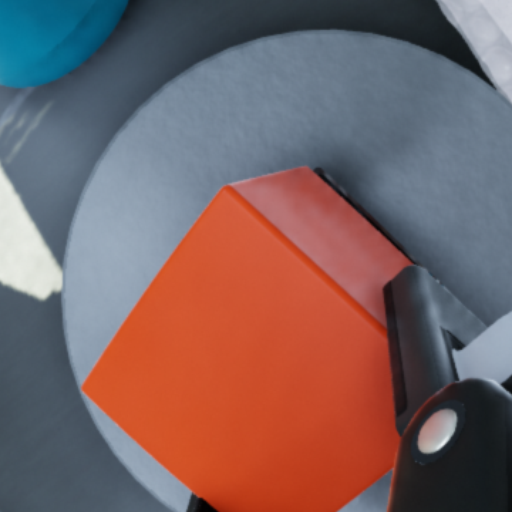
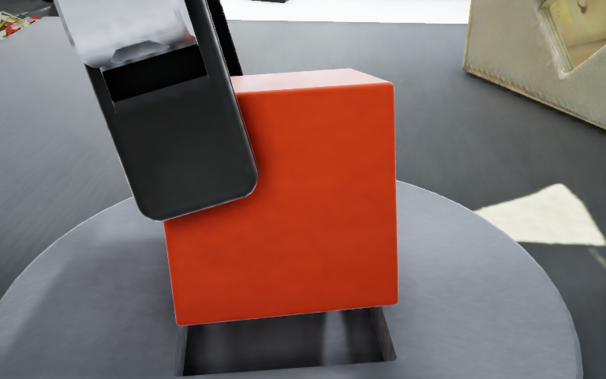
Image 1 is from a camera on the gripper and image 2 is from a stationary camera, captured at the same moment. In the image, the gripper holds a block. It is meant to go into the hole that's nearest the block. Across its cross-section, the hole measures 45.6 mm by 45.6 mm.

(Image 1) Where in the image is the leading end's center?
(316,308)
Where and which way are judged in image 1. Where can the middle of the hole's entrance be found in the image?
(321,307)
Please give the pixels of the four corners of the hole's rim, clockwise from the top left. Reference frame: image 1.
(318,165), (462,304), (325,442), (184,310)
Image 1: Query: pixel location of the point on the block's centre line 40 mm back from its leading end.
(256,390)
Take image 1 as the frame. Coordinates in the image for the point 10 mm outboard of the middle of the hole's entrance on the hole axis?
(318,311)
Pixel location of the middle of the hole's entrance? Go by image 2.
(280,295)
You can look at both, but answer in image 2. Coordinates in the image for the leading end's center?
(282,273)
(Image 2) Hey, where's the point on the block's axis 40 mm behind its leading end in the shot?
(269,98)
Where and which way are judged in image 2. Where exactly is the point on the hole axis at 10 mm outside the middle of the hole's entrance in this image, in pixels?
(279,260)
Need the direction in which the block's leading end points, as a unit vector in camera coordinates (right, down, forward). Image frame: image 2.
[0.06, 0.96, 0.26]
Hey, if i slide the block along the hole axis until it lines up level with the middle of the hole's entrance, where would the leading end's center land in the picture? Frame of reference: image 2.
(283,294)
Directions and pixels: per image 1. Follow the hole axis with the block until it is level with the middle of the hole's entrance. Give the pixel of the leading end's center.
(317,306)
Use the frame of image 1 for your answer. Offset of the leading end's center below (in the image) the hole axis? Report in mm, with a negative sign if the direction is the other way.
-0.2
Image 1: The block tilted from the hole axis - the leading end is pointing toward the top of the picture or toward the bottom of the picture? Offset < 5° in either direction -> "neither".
up
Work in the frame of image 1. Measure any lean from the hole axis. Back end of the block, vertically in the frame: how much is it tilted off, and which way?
12°, down
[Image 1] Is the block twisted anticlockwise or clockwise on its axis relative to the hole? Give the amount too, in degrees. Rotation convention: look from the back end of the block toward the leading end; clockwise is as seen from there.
anticlockwise, 1°
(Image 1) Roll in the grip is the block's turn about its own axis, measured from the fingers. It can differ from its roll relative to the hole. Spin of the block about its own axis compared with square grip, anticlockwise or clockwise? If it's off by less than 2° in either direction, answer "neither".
neither
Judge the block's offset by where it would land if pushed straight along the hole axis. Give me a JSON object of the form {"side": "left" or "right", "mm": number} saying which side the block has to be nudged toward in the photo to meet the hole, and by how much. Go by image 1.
{"side": "right", "mm": 0.7}
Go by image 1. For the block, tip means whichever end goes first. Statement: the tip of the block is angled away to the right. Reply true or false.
true
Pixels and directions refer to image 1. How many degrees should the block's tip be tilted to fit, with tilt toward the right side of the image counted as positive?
-9°
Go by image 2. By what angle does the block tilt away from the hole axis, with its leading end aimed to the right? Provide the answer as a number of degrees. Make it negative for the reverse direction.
+2
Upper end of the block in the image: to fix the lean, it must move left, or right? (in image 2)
right
